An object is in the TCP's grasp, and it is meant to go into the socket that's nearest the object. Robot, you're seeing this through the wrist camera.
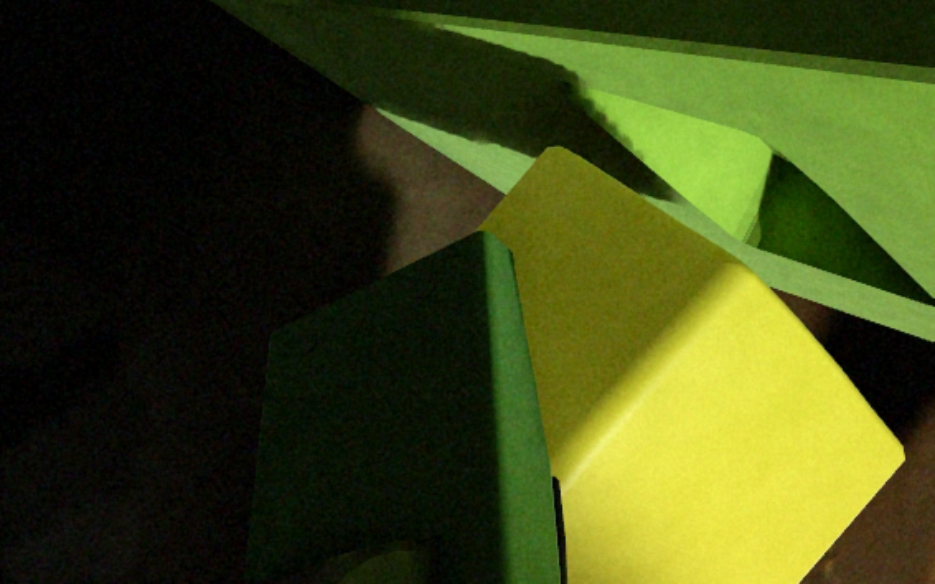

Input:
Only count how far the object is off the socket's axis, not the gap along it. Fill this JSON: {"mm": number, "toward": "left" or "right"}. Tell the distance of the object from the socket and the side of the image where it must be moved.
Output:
{"mm": 3.1, "toward": "left"}

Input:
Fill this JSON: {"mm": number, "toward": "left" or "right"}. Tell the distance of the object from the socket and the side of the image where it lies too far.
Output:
{"mm": 3.1, "toward": "right"}

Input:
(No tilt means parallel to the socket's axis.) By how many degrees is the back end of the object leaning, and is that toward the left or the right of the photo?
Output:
12°, toward the left.

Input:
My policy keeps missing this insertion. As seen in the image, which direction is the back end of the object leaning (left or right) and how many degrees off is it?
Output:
Left, 12 degrees

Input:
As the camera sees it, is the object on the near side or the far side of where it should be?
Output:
the near side

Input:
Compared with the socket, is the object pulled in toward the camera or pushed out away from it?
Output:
Pulled in
